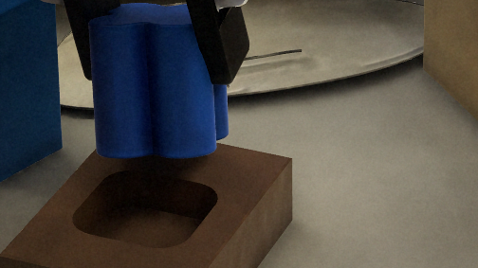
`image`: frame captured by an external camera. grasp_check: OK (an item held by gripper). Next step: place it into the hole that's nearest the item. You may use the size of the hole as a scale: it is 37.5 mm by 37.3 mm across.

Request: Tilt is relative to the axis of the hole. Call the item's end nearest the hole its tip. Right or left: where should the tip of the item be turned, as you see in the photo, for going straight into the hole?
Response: left

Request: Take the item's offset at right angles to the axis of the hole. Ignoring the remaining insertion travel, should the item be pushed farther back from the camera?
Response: No.

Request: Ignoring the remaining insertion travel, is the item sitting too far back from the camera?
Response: Yes.

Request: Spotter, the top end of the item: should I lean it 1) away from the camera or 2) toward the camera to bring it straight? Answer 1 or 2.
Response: 2

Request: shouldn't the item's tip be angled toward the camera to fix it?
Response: no

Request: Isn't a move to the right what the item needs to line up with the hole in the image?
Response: No

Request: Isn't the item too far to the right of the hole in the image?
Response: Yes

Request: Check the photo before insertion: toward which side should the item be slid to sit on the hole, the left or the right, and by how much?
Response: The left, 6.1 mm
